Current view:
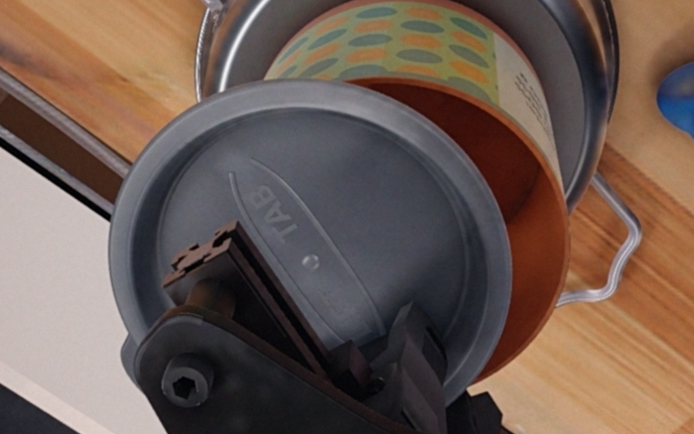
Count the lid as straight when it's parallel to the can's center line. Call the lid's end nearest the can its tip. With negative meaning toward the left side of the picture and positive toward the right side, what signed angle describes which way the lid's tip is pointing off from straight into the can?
+3°
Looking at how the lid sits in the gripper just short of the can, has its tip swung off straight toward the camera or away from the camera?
Its tip has swung 2° away from the camera.
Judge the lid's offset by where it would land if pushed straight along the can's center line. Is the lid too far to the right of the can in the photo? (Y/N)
N
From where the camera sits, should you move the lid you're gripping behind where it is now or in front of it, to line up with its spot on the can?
Behind
